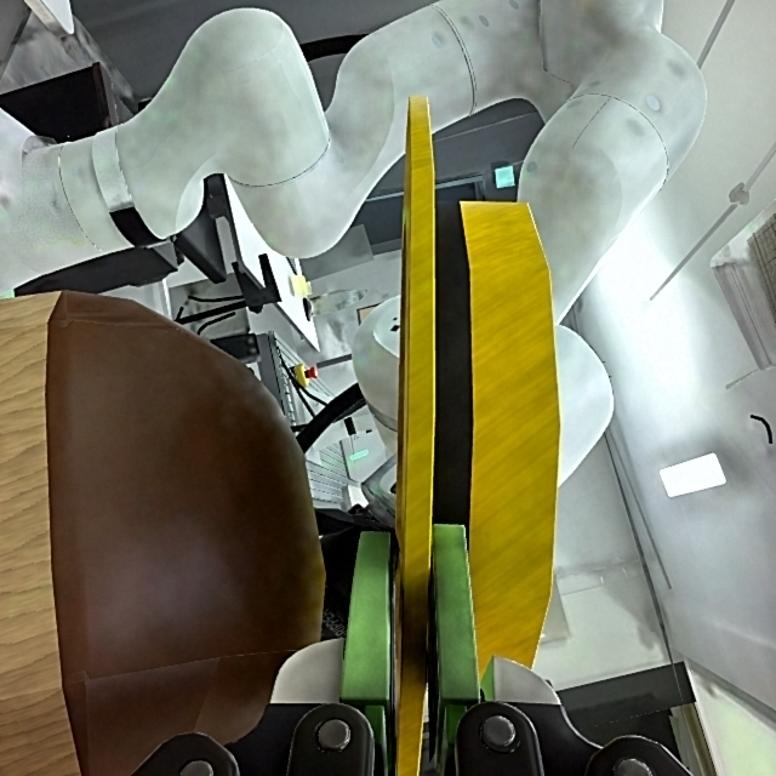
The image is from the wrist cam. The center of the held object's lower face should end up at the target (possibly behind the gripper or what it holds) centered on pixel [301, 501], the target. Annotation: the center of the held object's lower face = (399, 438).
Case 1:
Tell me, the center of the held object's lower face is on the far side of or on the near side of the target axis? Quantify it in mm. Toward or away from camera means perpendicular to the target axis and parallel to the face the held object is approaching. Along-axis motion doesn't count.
14.7 mm to the far side
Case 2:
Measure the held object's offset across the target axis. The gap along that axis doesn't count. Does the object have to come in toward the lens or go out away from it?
in
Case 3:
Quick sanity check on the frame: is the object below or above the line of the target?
Above
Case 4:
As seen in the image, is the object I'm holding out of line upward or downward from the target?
upward
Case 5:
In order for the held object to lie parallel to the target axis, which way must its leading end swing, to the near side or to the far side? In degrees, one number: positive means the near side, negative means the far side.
-4.8
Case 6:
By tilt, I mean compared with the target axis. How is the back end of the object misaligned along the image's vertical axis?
Tilted down
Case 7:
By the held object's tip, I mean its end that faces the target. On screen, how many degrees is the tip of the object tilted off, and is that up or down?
15.9°, up
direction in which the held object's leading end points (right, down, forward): [-1.00, -0.02, 0.01]
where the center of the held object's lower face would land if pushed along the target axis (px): (302, 463)
